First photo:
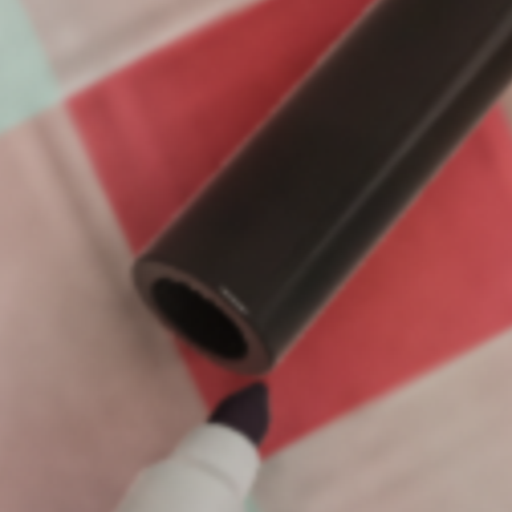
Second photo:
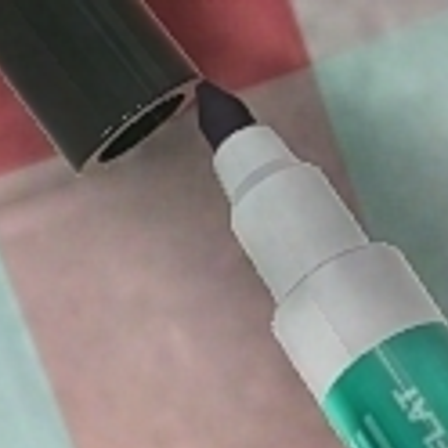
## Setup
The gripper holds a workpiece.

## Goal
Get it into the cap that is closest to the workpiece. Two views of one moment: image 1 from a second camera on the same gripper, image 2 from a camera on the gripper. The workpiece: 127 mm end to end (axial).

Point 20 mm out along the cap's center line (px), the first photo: (56, 479)
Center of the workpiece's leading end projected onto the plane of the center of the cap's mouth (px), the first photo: (268, 378)
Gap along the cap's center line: 0.9 mm
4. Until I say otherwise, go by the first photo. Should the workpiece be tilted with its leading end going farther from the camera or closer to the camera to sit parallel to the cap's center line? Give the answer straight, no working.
Closer
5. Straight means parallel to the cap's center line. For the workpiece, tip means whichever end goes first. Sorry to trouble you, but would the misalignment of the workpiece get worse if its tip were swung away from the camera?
Yes
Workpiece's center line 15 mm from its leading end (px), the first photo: (191, 503)
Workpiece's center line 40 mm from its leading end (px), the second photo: (409, 402)
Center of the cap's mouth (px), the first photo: (198, 319)
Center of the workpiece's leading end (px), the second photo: (200, 84)
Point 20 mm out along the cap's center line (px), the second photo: (264, 288)
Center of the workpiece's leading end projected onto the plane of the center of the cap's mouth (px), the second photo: (195, 77)
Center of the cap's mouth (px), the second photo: (141, 128)
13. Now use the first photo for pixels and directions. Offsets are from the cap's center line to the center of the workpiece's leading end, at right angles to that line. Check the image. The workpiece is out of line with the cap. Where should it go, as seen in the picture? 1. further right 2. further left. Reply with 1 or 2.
2
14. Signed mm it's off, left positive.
-8.4 mm
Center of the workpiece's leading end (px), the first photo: (261, 385)
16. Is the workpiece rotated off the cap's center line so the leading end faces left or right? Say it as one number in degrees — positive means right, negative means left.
-8.0
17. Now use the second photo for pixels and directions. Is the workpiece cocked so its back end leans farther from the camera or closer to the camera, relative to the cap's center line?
Closer
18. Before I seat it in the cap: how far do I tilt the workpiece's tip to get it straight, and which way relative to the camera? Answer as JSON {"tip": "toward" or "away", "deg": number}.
{"tip": "toward", "deg": 20.9}
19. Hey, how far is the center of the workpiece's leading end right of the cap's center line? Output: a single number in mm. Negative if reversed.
7.4
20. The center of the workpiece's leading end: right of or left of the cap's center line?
Right
